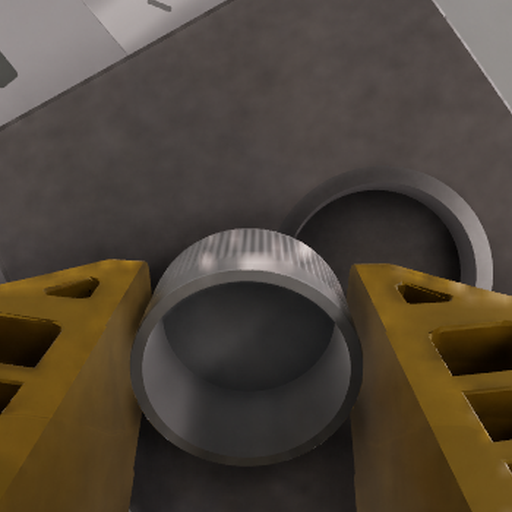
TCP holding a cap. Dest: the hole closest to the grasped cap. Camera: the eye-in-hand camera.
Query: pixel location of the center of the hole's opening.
[381, 277]
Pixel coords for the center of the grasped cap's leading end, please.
[248, 314]
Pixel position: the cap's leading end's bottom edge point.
[249, 394]
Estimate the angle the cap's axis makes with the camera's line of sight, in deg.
22
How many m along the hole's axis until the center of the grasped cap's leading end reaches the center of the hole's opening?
Can't tell exactly when looking along the axis: about 0.0000 to 0.0080 m. A look from the side would help.
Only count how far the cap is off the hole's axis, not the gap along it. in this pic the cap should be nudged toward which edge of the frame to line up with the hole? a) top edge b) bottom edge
a
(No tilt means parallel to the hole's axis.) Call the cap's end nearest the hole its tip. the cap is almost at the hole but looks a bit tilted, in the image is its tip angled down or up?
its tip is angled up.
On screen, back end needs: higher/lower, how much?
Higher, 18°
